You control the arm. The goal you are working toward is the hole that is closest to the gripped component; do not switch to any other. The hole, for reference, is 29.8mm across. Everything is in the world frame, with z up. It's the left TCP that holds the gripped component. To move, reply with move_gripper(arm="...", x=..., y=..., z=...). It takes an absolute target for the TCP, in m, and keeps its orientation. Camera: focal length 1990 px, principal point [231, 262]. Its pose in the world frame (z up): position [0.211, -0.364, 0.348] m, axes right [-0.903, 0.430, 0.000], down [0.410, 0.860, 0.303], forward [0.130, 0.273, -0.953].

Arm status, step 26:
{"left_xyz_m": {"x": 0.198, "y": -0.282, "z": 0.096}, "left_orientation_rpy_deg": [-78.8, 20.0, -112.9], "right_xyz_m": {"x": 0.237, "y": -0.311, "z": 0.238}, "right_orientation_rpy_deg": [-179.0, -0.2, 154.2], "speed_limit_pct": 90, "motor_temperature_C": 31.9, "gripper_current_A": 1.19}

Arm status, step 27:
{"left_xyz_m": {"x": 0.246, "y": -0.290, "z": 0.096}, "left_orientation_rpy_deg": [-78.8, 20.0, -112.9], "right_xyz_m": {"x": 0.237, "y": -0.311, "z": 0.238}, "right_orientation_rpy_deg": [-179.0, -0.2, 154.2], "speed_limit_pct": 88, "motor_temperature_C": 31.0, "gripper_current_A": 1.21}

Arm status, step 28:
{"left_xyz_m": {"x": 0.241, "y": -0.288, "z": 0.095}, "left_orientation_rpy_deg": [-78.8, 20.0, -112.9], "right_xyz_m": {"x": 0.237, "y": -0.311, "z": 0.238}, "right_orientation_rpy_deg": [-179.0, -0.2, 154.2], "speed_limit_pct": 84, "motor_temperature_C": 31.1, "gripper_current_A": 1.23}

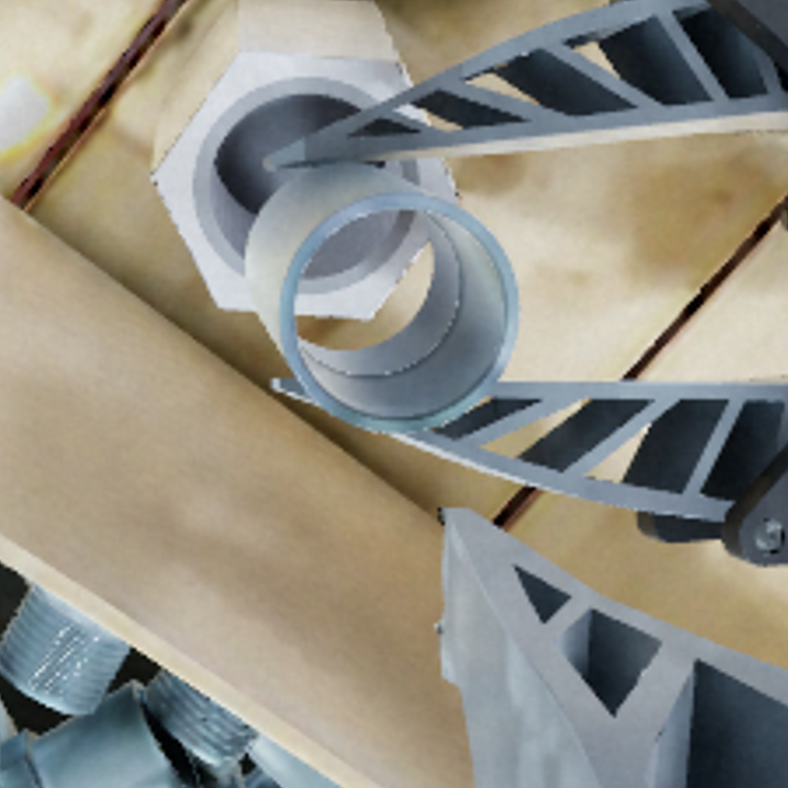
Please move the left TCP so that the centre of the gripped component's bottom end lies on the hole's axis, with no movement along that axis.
move_gripper(arm="left", x=0.244, y=-0.291, z=0.095)
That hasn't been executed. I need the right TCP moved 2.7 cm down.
move_gripper(arm="right", x=0.237, y=-0.311, z=0.211)
